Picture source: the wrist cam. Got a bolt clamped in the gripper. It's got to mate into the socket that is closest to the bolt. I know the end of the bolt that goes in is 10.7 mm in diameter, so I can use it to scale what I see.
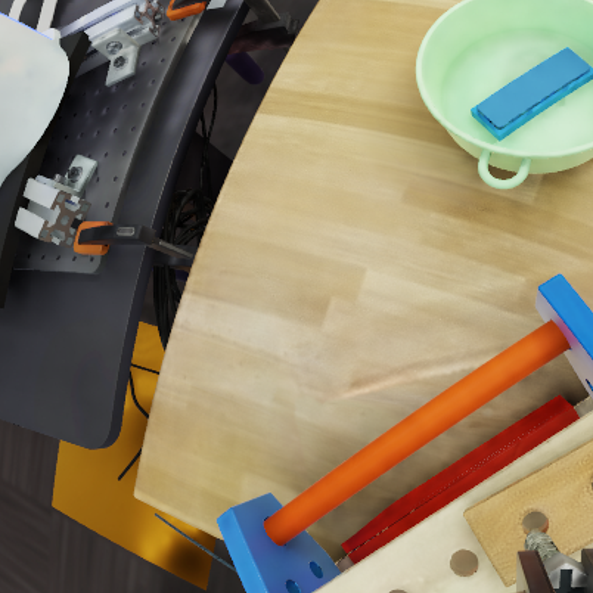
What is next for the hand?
Tilt the bolt's back end 9.0° left and 5.0° up in the image, pivoting on its leading end. Move the bolt 1 mm right and 3 mm down in the image. Then slide it straight in.
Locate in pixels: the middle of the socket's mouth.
(535, 524)
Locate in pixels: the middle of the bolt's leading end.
(534, 538)
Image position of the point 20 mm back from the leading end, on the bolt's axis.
(544, 556)
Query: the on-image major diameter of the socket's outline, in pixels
27
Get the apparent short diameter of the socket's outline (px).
26
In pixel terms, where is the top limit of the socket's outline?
(535, 511)
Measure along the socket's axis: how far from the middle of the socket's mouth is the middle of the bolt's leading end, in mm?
Can't tell exactly from nearly end-on: about 21 to 47 mm. A look from the side would help.
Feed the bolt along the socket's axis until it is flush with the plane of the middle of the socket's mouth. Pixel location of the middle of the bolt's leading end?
(532, 518)
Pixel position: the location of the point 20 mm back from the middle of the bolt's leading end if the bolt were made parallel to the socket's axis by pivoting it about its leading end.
(536, 552)
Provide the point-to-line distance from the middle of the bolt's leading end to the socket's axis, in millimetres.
3
